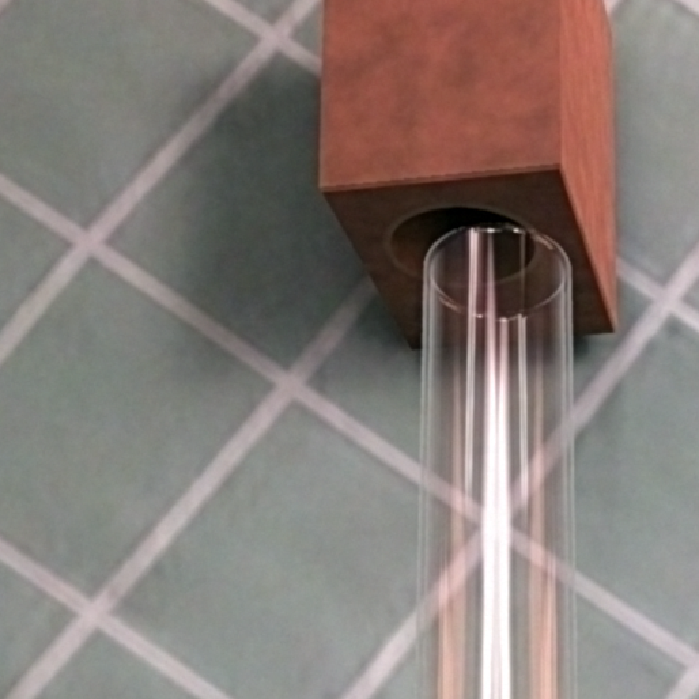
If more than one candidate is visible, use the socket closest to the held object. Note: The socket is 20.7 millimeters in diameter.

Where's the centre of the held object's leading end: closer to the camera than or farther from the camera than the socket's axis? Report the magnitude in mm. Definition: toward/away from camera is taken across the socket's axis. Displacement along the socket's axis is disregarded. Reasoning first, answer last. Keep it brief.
Leading end at (497, 269), socket at (463, 246)
Gap along the axis ≈ 10.5 mm
Pushed straight in, it lands at (497, 199)
Its miss has a component of 48.1 px closer to the camera
Scale that way ≈ 3.87 px/mm
Offset = 48.1 / 3.87 = 12.4 mm
=> 12.4 mm closer
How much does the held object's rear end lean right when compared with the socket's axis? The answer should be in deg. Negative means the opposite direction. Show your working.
Leading end at (497, 269)
50 mm back along its center line: (496, 596)
If it were straight, that would be at (498, 619)
The difference has a component of 2.0 px left
At about 7.87 px/mm, that's 2.0 / 7.87 = 0.3 mm
Its rear end leans asin(0.3 / 50) = 0° that way
=> 0
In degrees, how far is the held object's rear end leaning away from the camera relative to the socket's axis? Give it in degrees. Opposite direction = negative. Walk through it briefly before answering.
Leading end at (497, 269)
50 mm back along its center line: (496, 596)
If it were straight, that would be at (498, 619)
The difference has a component of 19.2 px closer to the camera
At about 2.66 px/mm, that's 19.2 / 2.66 = 7.2 mm
Its rear end leans asin(7.2 / 50) = 8° that way, so its leading end points farther from the camera
=> -8
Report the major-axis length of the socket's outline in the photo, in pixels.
145
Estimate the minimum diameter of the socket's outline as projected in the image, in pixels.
76
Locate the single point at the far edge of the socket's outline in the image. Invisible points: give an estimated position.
(463, 283)
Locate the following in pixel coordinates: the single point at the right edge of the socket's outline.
(535, 249)
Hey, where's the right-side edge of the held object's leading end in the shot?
(570, 271)
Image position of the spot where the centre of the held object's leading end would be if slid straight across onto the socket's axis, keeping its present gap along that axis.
(463, 313)
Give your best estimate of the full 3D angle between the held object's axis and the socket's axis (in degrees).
8
